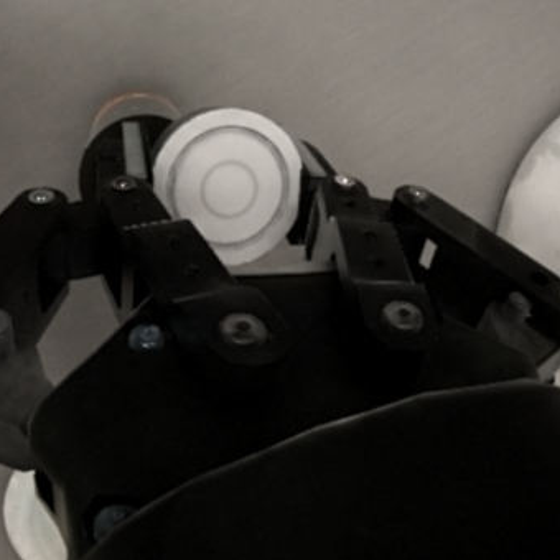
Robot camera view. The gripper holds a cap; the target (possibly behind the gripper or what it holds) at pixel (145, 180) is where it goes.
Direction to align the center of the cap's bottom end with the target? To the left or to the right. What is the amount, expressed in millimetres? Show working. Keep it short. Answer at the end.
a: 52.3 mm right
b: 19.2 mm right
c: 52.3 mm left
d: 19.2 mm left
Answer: Leading end at (217, 180), target at (145, 180)
Gap along the axis ≈ 17.1 mm
Pushed straight on, it lands at (208, 166)
Its miss has a component of 63.4 px to the right
Scale that way ≈ 3.31 px/mm
Offset = 63.4 / 3.31 = 19.2 mm
So: d
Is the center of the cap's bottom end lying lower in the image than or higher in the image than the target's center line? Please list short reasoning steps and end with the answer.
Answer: Leading end at (217, 180), target at (145, 180)
Gap along the axis ≈ 17.1 mm
Pushed straight on, it lands at (208, 166)
Its miss has a component of 14.3 px toward the top of the picture
Scale that way ≈ 3.23 px/mm
Offset = 14.3 / 3.23 = 4.4 mm
So: Higher
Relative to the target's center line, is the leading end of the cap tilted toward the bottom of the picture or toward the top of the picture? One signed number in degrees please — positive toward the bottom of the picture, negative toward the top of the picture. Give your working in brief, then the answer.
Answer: Leading end at (217, 180)
10 mm back along its center line: (226, 187)
If it were straight, that would be at (224, 190)
The difference has a component of 2.5 px toward the top of the picture
At about 3.79 px/mm, that's 2.5 / 3.79 = 0.7 mm
Its back end leans asin(0.7 / 10) = 4° that way, so its leading end points toward the bottom of the picture
So: 4
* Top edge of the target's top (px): (145, 113)
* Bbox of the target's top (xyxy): [78, 114, 210, 242]
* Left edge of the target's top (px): (77, 180)
